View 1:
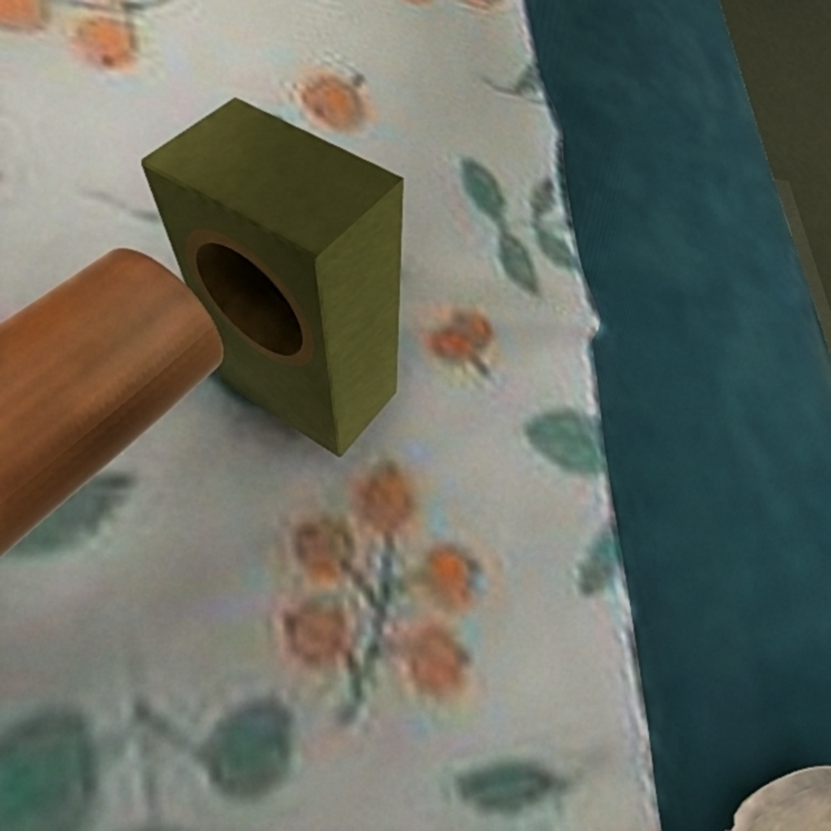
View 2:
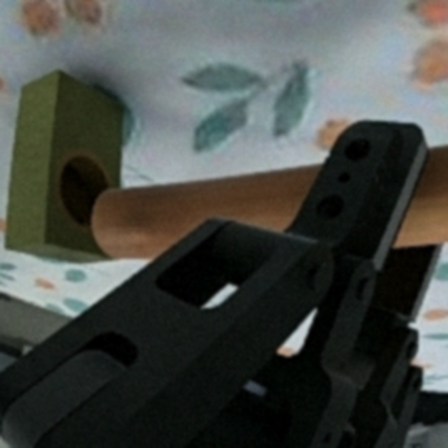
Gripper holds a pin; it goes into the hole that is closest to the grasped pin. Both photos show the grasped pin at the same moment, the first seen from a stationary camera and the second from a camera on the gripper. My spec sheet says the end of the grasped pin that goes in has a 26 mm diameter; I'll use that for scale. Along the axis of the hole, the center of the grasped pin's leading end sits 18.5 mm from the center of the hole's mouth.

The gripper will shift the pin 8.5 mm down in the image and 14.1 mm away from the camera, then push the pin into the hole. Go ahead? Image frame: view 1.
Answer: No. Swing the pin's back end 6° away from the camera, pivoting on its leading end. Then make that move, and push it straight in.
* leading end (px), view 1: (171, 308)
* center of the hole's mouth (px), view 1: (249, 302)
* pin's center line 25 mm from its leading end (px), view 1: (56, 398)
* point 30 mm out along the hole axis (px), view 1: (143, 397)
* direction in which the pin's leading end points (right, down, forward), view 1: [0.51, -0.66, 0.56]
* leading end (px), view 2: (114, 223)
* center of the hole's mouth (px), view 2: (86, 191)
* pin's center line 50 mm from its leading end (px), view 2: (222, 215)
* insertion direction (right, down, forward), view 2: [-0.91, 0.24, 0.34]
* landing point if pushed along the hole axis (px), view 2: (81, 229)
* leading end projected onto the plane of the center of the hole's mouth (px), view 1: (242, 250)
